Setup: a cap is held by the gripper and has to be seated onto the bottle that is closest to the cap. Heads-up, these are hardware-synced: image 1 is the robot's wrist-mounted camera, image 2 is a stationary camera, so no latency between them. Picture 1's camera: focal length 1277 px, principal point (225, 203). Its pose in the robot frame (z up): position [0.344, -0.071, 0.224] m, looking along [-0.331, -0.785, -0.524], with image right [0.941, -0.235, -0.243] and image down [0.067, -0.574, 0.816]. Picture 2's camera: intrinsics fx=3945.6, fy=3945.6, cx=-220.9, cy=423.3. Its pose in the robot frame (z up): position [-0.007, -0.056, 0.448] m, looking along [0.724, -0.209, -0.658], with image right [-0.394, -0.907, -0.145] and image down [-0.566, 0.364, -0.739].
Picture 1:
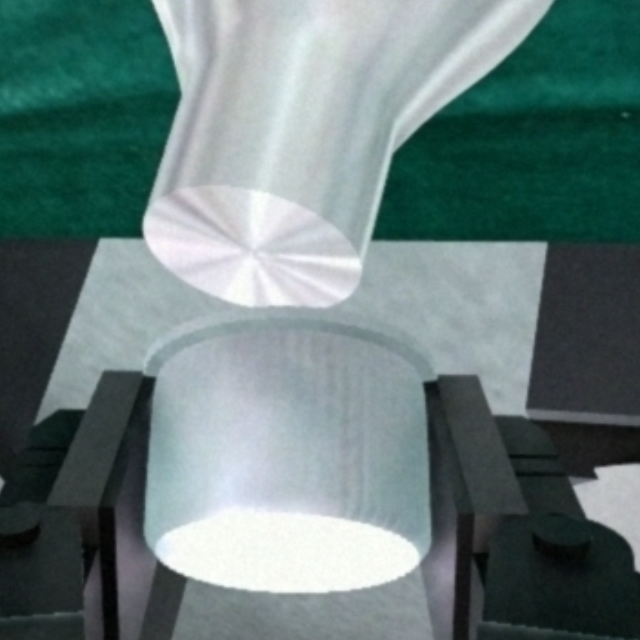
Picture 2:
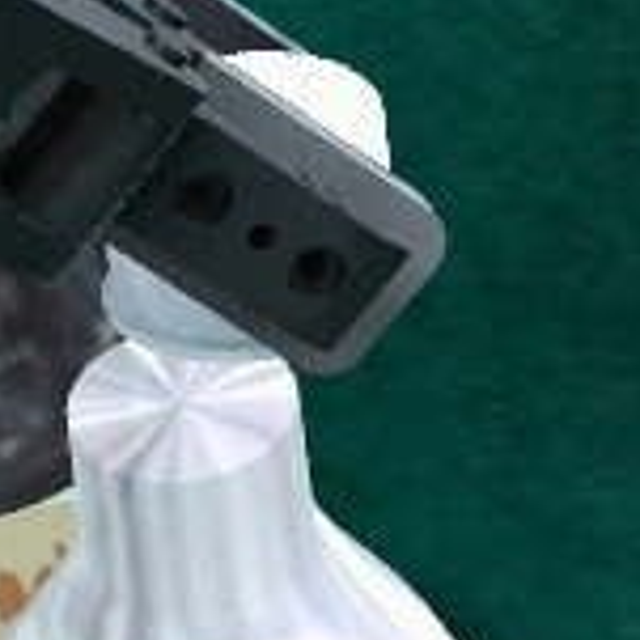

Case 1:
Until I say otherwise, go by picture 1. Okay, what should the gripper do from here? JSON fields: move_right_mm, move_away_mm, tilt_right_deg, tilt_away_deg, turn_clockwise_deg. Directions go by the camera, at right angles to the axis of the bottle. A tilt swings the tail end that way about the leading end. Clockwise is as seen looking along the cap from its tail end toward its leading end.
{"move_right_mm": -7.9, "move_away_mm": -10.4, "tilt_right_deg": -12, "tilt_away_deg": 0, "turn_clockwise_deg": 0}
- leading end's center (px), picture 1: (289, 372)
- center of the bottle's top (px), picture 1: (250, 253)
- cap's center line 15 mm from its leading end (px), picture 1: (287, 494)
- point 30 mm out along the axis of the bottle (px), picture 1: (183, 496)
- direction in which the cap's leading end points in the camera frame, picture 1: [0.04, -0.85, 0.53]
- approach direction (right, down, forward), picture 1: [0.24, -0.82, 0.52]
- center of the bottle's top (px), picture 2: (181, 401)
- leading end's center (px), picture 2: (257, 285)
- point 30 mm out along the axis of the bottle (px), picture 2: (160, 194)
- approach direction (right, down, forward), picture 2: [0.15, 0.74, 0.66]
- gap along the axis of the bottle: 8.4 mm
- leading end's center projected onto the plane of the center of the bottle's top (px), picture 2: (262, 341)
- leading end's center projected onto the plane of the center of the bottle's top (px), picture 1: (304, 311)
